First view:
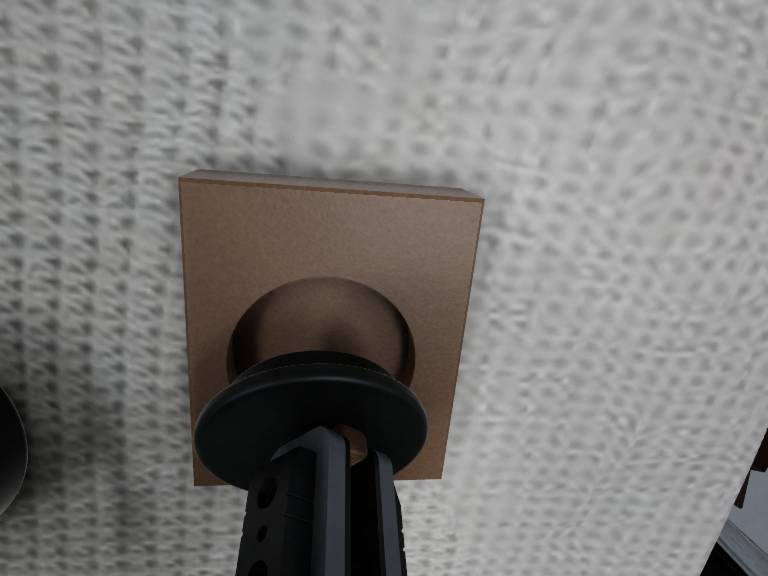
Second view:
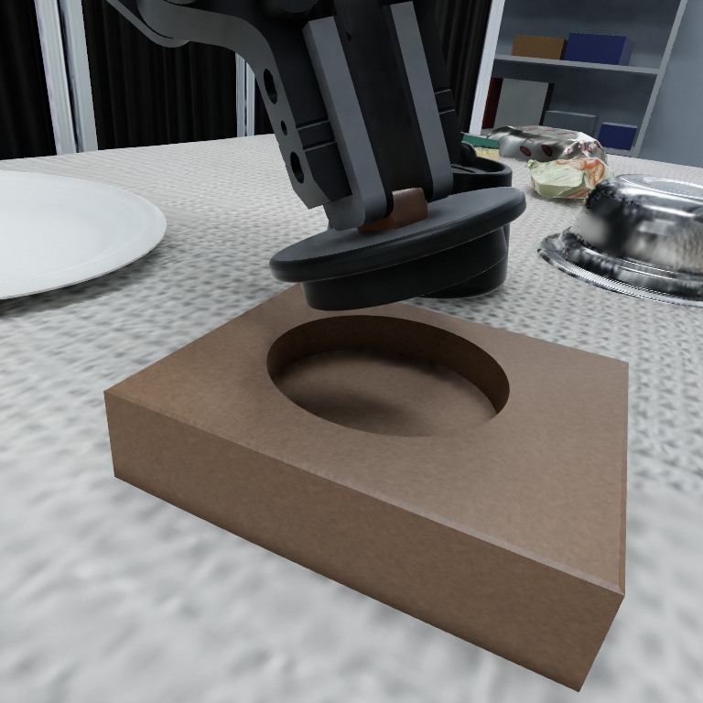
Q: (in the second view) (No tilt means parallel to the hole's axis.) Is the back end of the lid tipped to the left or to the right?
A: left
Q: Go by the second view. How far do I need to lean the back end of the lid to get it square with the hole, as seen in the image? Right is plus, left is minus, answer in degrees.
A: 22°
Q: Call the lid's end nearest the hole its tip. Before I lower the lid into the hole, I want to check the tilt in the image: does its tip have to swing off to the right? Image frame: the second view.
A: No
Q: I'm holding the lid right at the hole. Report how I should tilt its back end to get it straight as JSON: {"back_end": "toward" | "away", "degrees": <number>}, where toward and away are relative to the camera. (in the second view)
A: {"back_end": "toward", "degrees": 6}
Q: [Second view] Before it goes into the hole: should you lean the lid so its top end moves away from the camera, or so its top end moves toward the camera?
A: toward
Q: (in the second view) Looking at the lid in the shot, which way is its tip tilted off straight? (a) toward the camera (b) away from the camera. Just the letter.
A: a
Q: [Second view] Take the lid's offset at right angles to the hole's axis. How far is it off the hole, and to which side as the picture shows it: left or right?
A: 0.8 mm to the right
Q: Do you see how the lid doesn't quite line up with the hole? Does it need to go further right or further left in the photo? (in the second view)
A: It needs to go further left.
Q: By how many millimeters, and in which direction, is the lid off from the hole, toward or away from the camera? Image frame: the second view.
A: 2.7 mm away from the camera
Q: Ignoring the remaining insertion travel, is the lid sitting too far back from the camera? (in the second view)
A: Yes.
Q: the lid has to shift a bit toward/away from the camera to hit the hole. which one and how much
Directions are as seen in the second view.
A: toward, 2.7 mm
